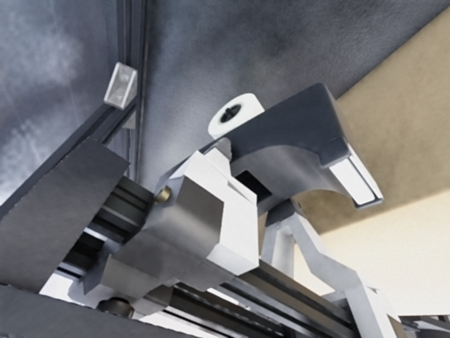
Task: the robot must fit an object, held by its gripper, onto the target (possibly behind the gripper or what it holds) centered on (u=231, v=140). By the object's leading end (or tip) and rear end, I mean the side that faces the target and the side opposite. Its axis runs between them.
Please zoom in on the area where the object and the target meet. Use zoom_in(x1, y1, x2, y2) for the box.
zoom_in(100, 0, 380, 280)
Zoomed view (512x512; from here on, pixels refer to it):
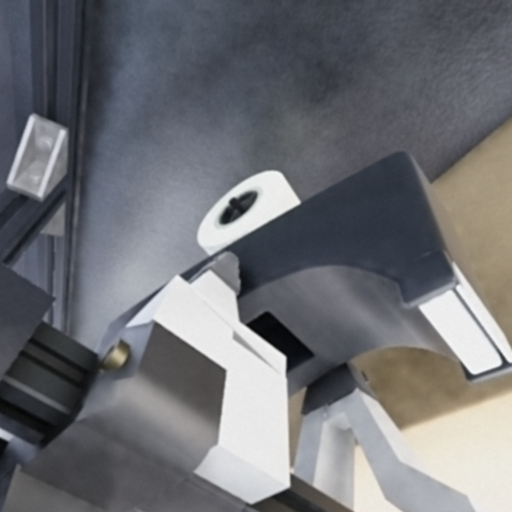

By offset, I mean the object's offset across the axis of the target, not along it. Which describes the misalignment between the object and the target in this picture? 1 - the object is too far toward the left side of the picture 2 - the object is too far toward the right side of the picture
2

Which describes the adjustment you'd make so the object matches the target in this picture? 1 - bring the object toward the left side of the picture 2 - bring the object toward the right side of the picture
1

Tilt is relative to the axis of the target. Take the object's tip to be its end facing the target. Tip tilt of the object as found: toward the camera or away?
As found, the tip is tilted 7° away from the camera.

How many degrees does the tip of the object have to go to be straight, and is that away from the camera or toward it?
7°, toward the camera

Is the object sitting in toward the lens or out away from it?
out

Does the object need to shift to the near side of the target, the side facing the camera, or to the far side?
near

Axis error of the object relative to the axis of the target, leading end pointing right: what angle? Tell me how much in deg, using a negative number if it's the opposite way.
-3

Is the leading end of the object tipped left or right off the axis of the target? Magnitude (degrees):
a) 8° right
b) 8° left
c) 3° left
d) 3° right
c
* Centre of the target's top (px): [239, 256]
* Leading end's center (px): [252, 292]
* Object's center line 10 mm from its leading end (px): [249, 308]
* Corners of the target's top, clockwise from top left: [214, 247], [239, 235], [264, 264], [239, 275]
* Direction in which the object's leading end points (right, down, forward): [0.14, -0.67, 0.73]
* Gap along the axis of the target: 18.7 mm
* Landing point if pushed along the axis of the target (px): [258, 262]
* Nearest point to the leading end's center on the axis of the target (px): [231, 285]
